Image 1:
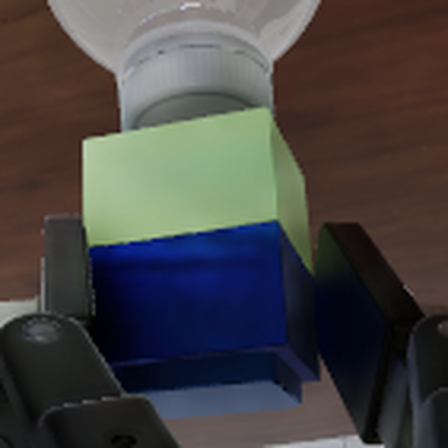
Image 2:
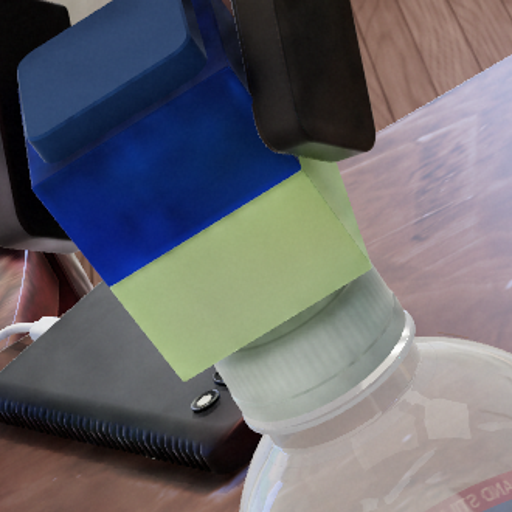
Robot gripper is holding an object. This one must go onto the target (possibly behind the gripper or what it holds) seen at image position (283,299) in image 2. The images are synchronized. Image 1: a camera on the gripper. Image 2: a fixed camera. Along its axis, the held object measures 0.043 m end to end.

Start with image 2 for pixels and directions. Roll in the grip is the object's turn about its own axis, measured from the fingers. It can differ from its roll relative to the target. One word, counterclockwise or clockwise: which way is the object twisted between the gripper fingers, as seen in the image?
counterclockwise

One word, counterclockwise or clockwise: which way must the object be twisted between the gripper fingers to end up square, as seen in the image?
clockwise

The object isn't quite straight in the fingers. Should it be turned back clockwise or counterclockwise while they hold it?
It should be turned back clockwise, 26 degrees.

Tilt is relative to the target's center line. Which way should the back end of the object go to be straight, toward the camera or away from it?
Away from the camera, by 7°.

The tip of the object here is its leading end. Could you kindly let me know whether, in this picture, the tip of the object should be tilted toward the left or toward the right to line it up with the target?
The tip should be tilted toward the left.

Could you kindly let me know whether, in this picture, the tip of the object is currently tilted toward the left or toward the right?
The tip is tilted toward the right.
